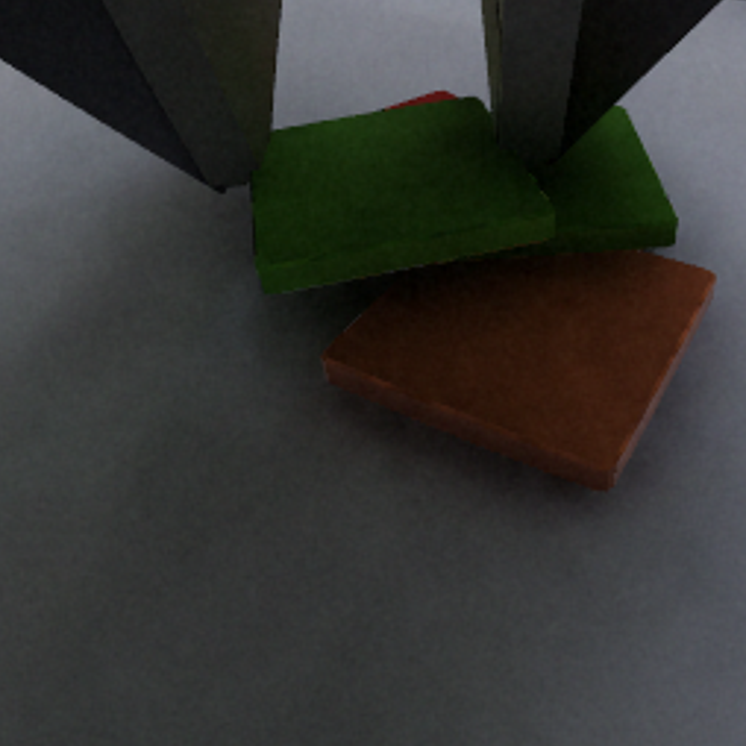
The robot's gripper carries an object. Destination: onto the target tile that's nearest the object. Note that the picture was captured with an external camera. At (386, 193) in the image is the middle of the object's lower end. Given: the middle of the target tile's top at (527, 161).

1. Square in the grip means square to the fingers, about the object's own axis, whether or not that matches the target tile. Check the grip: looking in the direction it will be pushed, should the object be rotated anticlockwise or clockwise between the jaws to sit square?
It should be rotated clockwise between the jaws.
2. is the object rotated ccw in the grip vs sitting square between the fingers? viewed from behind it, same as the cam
yes
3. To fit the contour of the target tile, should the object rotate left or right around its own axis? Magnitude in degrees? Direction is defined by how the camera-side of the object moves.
left, 12 degrees
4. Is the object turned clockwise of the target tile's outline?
No.
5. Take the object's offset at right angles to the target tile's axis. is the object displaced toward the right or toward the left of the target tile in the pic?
toward the left
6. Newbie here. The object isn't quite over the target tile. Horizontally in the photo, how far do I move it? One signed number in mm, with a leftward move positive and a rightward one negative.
-14 mm
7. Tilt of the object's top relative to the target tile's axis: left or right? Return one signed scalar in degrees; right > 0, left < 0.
0
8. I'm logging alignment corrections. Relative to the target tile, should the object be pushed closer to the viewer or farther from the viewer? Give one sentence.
It should be pushed farther from the viewer.
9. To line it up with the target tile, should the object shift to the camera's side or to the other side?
the other side
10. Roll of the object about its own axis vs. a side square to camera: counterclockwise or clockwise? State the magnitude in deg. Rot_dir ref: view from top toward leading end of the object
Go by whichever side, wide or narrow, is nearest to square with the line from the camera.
counterclockwise, 6 degrees
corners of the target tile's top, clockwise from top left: (405, 115), (625, 103), (682, 222), (396, 240)
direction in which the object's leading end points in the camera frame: [0.02, 0.82, 0.58]
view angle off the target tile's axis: 61 degrees
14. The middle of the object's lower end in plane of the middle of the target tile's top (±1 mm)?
yes
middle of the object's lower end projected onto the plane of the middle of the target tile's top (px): (387, 196)
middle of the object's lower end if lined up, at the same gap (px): (527, 158)
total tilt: 0 degrees
